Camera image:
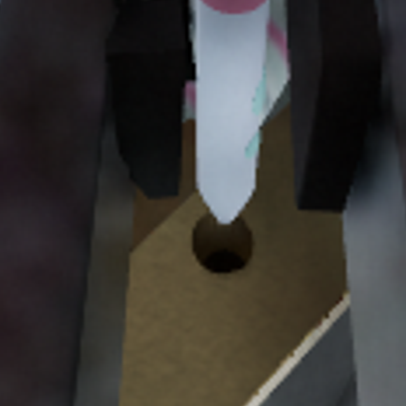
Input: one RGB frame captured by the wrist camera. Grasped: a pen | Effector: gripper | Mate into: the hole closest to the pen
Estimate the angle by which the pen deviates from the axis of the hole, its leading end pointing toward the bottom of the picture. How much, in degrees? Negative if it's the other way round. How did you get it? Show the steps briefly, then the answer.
Leading end at (224, 214)
50 mm back along its center line: (230, 40)
If it were straight, that would be at (220, 115)
The difference has a component of 77.7 px toward the top of the picture
At about 7.85 px/mm, that's 77.7 / 7.85 = 9.9 mm
Its tail end leans asin(9.9 / 50) = 11° that way, so its leading end points toward the bottom of the picture
Answer: 11
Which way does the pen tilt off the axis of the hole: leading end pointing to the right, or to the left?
left
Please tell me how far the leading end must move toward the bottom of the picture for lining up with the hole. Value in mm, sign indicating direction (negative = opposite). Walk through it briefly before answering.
Leading end at (224, 214), hole at (222, 241)
Gap along the axis ≈ 20.2 mm
Pushed straight in, it lands at (226, 240)
Its miss has a component of 0.8 px toward the top of the picture
Scale that way ≈ 5.91 px/mm
Offset = 0.8 / 5.91 = 0.1 mm
Answer: 0.1
